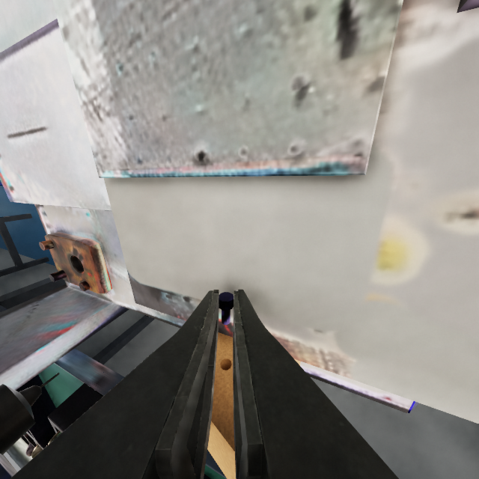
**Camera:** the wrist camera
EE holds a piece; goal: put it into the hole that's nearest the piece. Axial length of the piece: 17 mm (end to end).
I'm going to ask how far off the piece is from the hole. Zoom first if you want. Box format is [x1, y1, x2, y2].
[180, 290, 300, 410]
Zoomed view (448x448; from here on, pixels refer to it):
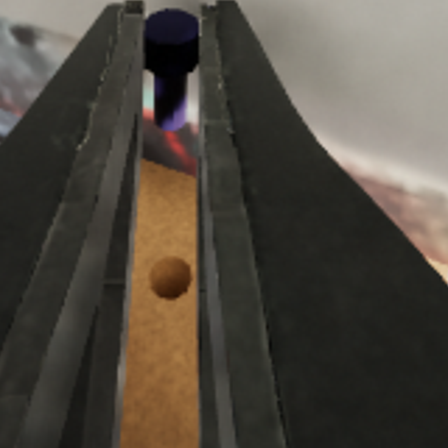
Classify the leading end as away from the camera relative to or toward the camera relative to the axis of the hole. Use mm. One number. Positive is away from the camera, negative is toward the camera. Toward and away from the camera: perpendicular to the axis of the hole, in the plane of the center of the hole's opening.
3.7
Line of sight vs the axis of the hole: 35°
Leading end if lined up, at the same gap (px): (169,141)
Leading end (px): (170,121)
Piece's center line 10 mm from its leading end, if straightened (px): (170,67)
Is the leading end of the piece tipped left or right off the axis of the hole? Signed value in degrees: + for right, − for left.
0
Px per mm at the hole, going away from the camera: 6.3
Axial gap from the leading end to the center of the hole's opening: 28.4 mm
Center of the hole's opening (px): (170,277)
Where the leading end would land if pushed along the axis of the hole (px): (171,254)
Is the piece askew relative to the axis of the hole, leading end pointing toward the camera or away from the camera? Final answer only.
Toward
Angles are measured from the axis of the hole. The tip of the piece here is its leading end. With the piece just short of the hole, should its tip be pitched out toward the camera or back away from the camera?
Back away from the camera
